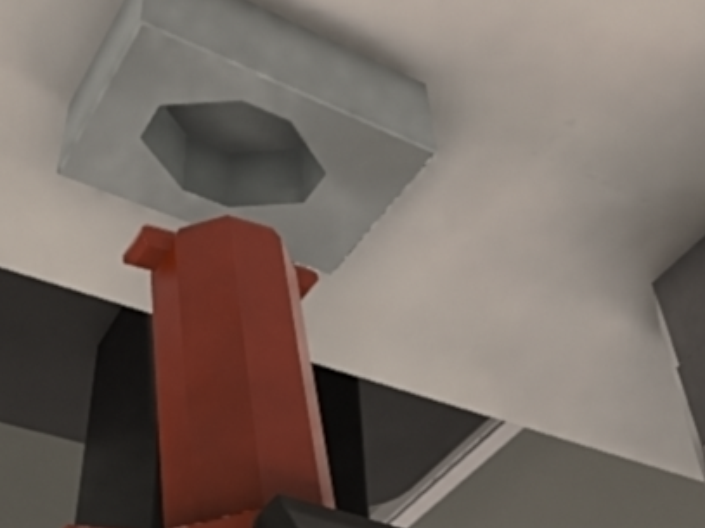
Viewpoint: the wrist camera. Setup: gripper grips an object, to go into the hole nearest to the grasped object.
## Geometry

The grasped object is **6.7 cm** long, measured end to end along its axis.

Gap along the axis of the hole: 30.3 mm
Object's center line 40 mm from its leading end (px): (248, 494)
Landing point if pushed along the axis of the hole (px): (225, 127)
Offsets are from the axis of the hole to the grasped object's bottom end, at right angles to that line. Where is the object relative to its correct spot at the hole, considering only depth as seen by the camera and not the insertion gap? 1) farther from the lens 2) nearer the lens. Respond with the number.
2
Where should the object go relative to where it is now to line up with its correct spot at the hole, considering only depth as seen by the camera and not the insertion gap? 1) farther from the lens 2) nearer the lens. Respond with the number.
1
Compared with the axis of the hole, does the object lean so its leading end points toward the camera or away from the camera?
Toward
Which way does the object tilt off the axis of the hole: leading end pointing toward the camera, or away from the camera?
Toward
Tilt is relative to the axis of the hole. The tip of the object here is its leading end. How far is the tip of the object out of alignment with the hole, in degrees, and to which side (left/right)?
6 degrees, left
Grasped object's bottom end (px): (222, 257)
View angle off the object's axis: 50°
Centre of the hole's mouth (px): (235, 156)
